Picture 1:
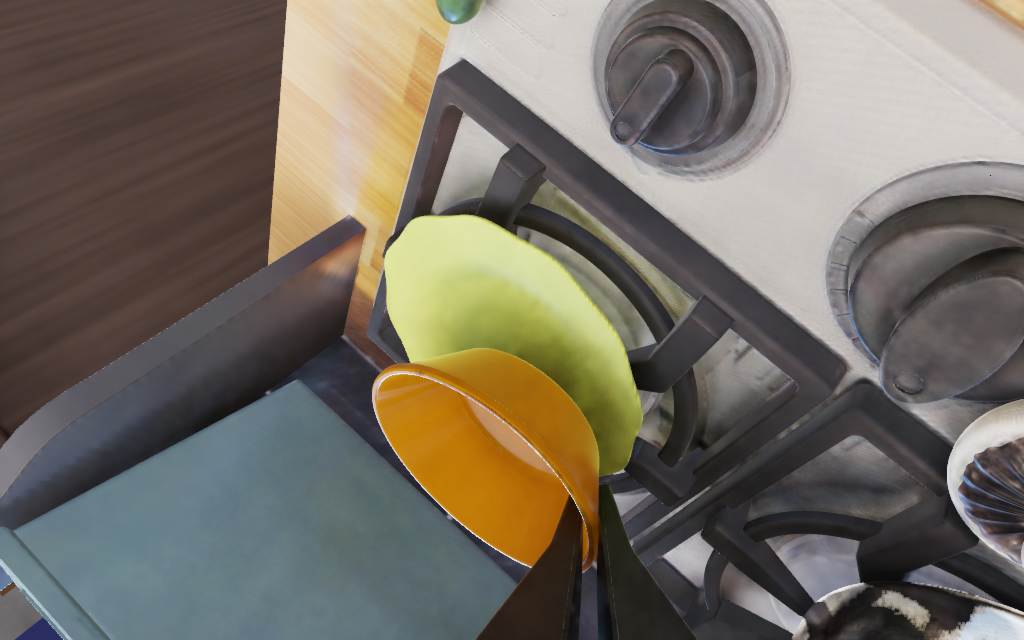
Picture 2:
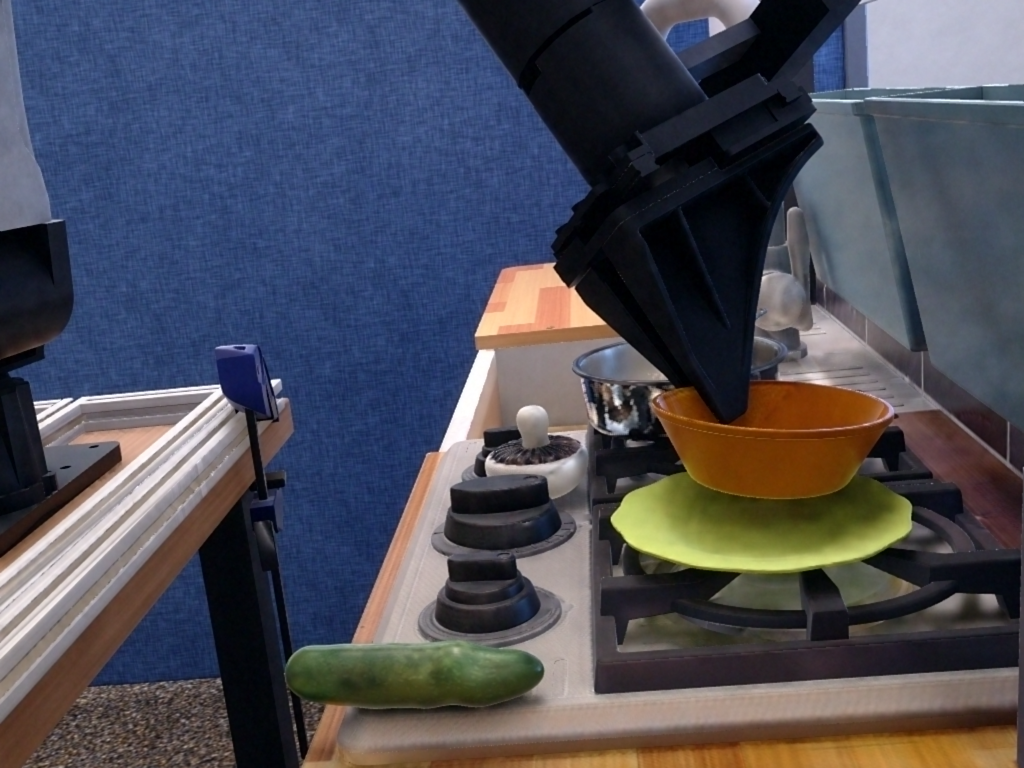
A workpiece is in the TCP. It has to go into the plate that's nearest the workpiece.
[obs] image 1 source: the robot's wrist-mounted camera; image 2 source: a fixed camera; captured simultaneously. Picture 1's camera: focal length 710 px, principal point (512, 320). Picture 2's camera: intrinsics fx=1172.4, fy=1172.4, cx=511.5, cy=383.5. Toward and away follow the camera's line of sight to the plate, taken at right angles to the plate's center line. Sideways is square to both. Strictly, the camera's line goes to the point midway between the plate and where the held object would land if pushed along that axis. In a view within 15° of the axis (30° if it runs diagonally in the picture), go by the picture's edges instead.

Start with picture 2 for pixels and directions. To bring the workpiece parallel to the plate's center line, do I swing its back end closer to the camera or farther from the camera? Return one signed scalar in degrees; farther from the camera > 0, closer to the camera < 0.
-4

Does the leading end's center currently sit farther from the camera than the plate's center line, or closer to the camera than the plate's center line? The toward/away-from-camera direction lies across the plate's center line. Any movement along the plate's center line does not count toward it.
farther

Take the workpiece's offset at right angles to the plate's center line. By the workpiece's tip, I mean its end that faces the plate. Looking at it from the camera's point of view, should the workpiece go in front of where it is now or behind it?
front
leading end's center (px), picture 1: (526, 413)
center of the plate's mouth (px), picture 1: (497, 360)
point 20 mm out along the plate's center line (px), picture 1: (456, 398)
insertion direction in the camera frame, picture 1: [0.59, -0.52, 0.62]
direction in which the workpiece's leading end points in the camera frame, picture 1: [0.58, -0.61, 0.54]
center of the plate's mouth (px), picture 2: (772, 514)
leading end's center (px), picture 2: (767, 478)
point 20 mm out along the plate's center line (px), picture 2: (768, 456)
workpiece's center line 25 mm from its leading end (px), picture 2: (770, 407)
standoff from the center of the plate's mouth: 6.3 mm
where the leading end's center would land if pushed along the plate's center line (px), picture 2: (768, 495)
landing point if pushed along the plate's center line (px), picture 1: (538, 401)

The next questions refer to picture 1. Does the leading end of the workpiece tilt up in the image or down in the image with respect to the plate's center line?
up

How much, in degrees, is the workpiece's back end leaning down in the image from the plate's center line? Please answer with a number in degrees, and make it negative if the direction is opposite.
4
